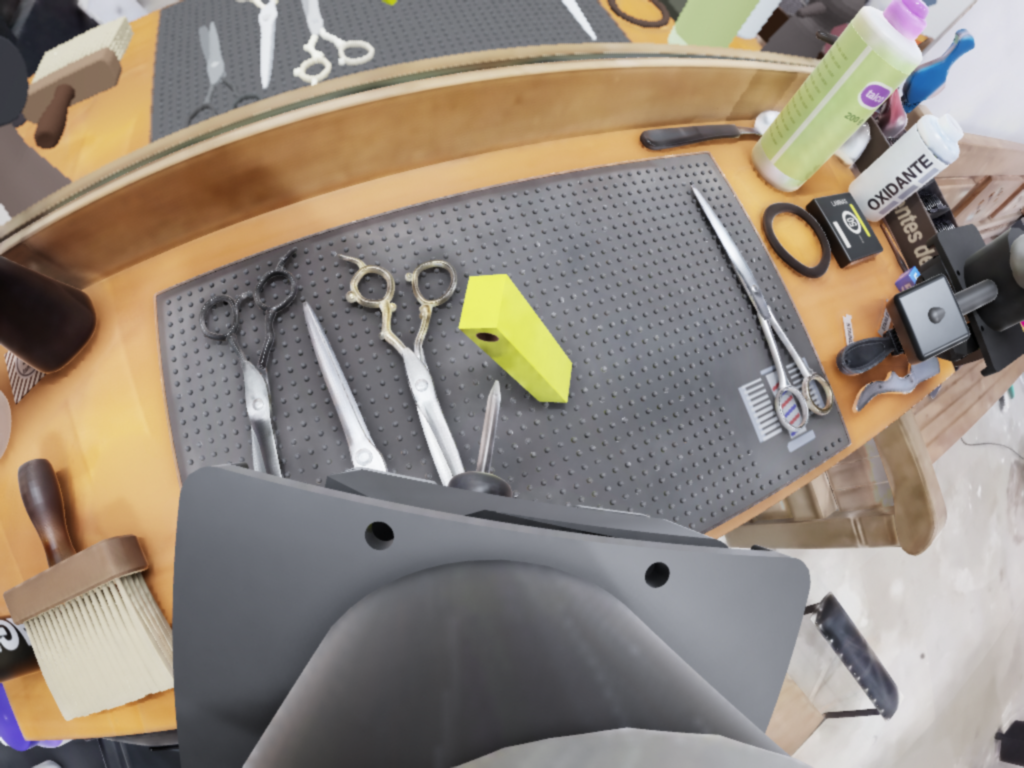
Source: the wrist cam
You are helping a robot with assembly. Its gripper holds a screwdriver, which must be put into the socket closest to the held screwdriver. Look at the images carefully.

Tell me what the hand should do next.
Swing the screwdriver's tail end 8° further from the camera, pivoting on its leading end. Shift the screwdriver 6.6 mm to the left. Then push it straight in.
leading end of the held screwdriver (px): (497, 381)
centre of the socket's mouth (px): (487, 337)
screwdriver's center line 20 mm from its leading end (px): (489, 430)
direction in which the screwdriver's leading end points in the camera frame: [0.13, -0.90, 0.42]
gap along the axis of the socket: 16.8 mm
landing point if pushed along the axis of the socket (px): (504, 340)
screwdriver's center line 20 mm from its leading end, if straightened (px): (488, 432)
